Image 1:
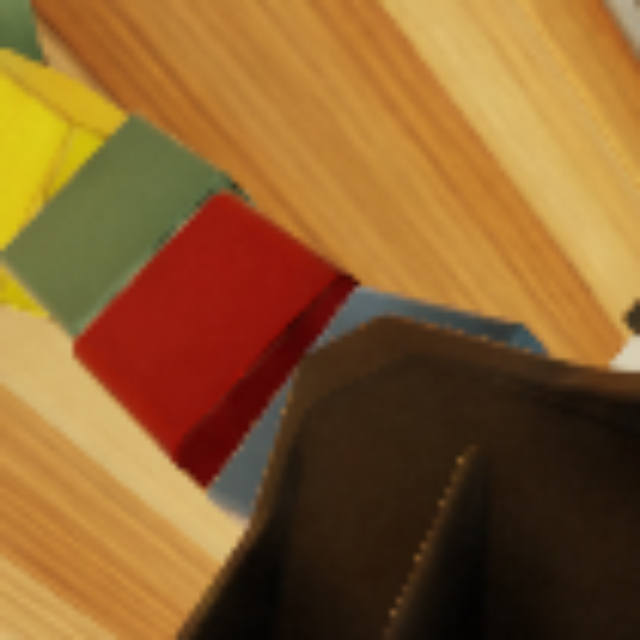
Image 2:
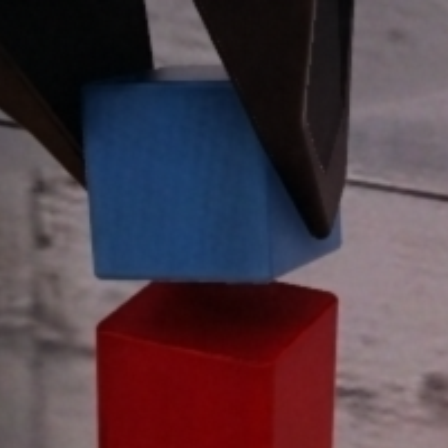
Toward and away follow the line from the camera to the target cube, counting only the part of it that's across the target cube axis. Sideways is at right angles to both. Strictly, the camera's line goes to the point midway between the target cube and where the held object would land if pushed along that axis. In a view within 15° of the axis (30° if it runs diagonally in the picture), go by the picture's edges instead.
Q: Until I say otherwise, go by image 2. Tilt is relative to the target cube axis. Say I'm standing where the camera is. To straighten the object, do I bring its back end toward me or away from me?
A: Toward
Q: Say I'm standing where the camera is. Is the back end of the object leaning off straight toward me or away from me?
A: Away
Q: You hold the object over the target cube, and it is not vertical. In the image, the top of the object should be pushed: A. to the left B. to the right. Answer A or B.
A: B
